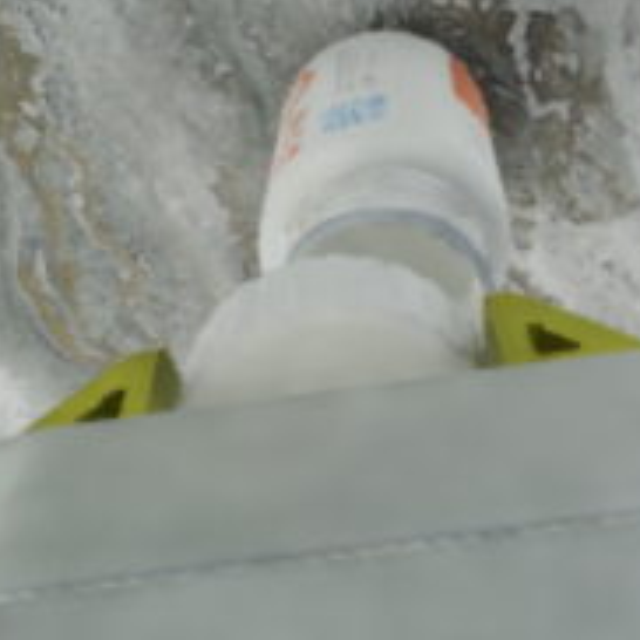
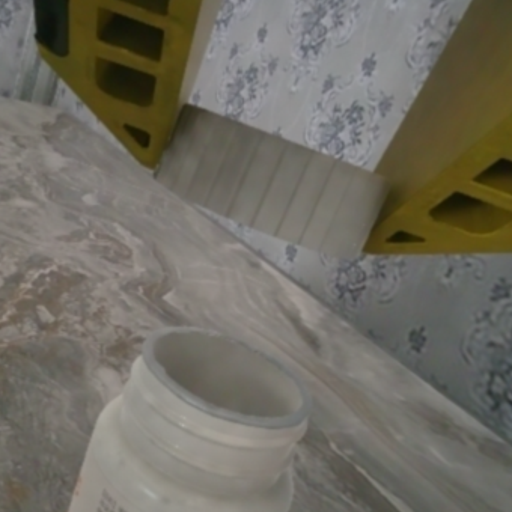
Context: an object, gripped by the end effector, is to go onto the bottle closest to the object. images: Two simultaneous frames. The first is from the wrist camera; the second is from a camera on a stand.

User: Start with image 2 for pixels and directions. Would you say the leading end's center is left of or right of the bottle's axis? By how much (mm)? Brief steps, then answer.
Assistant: Leading end at [252, 214], bottle at [227, 370]
Gap along the axis ≈ 30.9 mm
Pushed straight on, it lands at [201, 350]
Its miss has a component of 31.0 px left
Scale that way ≈ 4.96 px/mm
Offset = 31.0 / 4.96 = 6.2 mm
=> left, 6.2 mm
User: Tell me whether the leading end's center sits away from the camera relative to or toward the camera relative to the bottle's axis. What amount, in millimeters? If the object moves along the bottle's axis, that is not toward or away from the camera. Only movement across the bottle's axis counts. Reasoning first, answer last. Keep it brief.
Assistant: Image 2: leading end at [252, 214], bottle at [227, 370]
Image 1: leading end at [339, 401], bottle at [385, 311]
Let g be the gap along the axis, d the offset away from image 2's camera, and s the offset to the right in image 2
s ≈ -6.2 mm
In image 2 it looks 29.6 mm out along the axis: 0.9 g + 0.43 d + 0.01 s = 29.6
In image 1 it looks 11.9 mm out along the axis: 0.5 g - 0.87 d - 0.01 s = 11.9
Solving: g = 31.0 mm, d = 4.2 mm
=> away, 4.2 mm
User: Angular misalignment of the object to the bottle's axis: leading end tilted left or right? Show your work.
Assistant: Leading end at [252, 214]
10 mm back along its center line: [274, 165]
If it were straight, that would be at [271, 165]
The difference has a component of 2.4 px right
At about 5.39 px/mm, that's 2.4 / 5.39 = 0.4 mm
Its tail end leans asin(0.4 / 10) = 2° that way, so its leading end points left
=> left
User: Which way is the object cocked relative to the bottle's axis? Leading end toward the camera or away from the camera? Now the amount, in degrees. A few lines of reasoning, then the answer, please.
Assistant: If it were straight, the object would be seen about 77° from end-on
It's seen about 84° from end-on
Its tail end leans 84 - 77 = 7° away from the camera, so its leading end points toward the camera
=> toward, 7°
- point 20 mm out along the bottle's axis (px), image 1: [386, 380]
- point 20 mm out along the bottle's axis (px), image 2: [262, 282]
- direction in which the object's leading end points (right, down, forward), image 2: [-0.34, 0.90, 0.26]
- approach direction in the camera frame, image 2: [-0.26, 0.89, 0.36]
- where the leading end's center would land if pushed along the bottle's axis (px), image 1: [344, 289]
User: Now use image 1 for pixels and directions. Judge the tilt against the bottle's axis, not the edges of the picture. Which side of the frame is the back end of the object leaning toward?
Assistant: Right
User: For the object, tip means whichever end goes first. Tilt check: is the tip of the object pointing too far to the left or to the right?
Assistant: left
